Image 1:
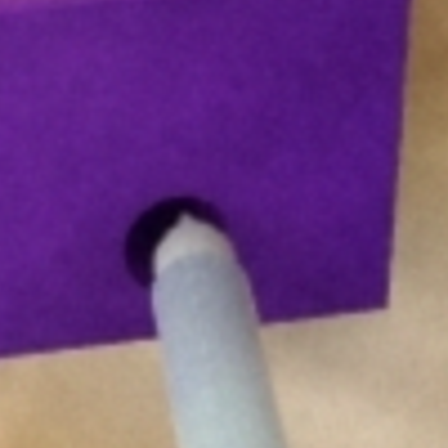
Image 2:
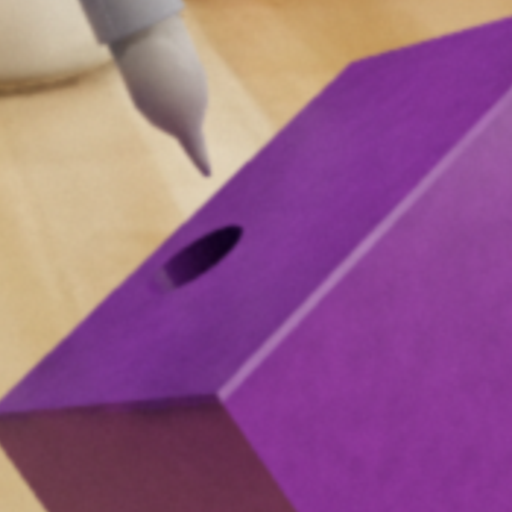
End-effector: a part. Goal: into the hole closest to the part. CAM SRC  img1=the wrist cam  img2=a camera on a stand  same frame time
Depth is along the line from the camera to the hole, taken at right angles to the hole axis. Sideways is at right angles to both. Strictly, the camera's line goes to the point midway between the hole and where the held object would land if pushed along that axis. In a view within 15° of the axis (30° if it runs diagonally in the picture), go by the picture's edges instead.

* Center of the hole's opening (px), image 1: [176, 245]
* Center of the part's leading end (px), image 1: [184, 216]
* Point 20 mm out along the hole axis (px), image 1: [245, 356]
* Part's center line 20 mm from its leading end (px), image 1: [208, 330]
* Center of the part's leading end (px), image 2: [208, 176]
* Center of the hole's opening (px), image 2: [194, 259]
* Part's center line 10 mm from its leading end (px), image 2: [160, 69]
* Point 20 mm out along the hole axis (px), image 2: [69, 75]
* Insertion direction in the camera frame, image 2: [0.56, 0.81, 0.16]
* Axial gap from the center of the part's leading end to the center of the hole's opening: 6.9 mm
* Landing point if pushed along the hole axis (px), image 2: [251, 240]
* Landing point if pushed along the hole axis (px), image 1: [162, 180]
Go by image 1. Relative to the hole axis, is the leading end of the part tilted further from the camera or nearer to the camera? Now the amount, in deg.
Further, 6°
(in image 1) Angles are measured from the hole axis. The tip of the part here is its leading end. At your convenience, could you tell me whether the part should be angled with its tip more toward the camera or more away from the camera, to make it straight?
Toward
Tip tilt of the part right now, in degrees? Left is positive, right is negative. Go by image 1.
-10°
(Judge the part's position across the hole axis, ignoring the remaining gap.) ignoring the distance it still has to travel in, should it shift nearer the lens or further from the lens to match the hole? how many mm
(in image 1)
further from the lens, 6.7 mm
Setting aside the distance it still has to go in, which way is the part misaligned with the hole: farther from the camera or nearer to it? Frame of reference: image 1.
Nearer
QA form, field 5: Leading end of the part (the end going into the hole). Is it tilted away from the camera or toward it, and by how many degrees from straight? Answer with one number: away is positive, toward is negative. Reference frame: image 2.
-6°
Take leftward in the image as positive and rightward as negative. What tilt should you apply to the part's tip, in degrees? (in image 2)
-10°
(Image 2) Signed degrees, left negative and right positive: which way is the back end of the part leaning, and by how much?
+10°
